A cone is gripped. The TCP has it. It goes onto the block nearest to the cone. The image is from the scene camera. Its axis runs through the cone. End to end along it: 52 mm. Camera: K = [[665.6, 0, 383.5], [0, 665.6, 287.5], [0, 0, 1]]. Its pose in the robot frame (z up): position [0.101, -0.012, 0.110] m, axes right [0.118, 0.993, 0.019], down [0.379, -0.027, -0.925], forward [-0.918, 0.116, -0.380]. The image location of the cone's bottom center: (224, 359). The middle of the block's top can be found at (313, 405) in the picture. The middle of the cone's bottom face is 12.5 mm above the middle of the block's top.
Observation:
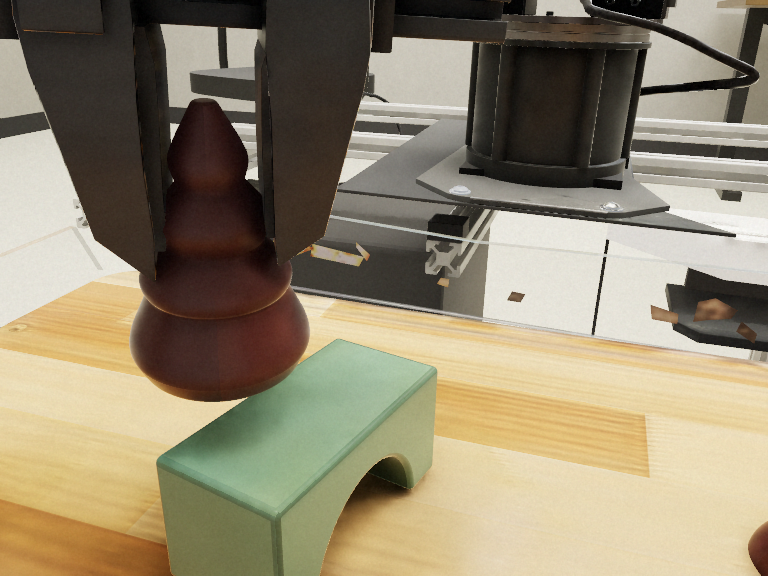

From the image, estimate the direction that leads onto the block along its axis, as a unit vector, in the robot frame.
[0.00, 0.00, -1.00]
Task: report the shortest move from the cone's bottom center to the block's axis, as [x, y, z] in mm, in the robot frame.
[-0.9, 17.6, 0.0]
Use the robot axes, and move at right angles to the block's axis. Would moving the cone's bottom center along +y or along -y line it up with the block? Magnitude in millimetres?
17.6 mm +y
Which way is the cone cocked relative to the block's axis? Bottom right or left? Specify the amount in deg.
1 degree left
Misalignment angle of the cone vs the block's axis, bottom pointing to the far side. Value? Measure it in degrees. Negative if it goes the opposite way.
+7
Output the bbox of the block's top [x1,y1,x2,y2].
[151, 335, 440, 516]
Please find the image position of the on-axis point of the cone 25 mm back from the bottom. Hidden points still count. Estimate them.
(215, 247)
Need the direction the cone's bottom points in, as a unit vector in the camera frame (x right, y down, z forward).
[-0.05, 0.87, 0.49]
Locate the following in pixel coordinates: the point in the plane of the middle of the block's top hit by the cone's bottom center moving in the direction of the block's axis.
(228, 412)
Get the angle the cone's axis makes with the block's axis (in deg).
7
